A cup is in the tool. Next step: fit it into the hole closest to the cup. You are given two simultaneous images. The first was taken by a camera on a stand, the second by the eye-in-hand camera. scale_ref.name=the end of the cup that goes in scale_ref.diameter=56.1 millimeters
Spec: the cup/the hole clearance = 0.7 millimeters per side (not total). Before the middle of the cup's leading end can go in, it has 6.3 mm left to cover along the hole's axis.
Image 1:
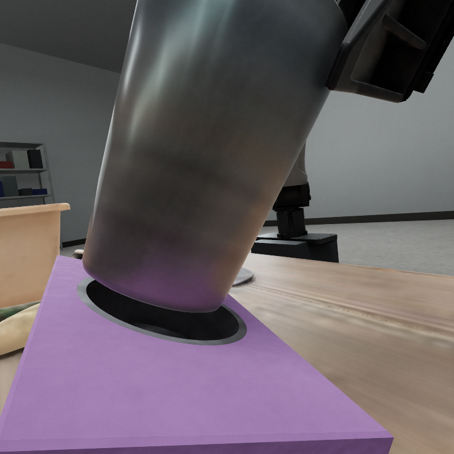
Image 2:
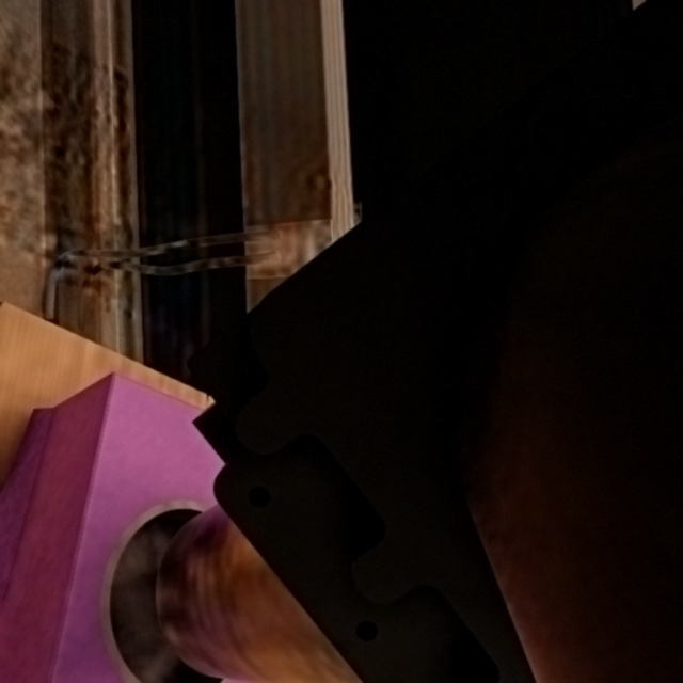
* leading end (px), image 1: (153, 285)
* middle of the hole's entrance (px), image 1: (166, 303)
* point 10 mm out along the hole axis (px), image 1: (174, 278)
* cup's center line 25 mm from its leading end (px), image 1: (177, 220)
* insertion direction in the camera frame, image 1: [-0.30, 0.95, 0.03]
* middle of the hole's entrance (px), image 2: (189, 597)
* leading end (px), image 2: (219, 590)
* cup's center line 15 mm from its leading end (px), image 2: (248, 584)
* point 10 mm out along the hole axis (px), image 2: (208, 592)
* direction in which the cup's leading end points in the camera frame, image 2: [-0.72, 0.37, 0.58]
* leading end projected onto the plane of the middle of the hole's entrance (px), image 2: (207, 593)
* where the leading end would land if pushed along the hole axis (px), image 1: (148, 302)

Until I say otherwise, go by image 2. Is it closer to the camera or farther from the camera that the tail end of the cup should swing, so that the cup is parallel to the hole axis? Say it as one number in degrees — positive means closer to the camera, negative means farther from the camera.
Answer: -3.2

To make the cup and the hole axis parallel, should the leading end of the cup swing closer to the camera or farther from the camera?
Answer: closer

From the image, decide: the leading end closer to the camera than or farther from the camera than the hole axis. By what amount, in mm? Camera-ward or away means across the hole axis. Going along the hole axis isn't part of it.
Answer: 7.7 mm farther

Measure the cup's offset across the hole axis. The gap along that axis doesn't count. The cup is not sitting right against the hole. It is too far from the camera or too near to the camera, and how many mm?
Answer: Too far from the camera, by 7.7 mm.

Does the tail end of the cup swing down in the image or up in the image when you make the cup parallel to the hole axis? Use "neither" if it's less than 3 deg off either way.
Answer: neither

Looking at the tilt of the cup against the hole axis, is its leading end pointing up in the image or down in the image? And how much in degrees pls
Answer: 0.1 deg up
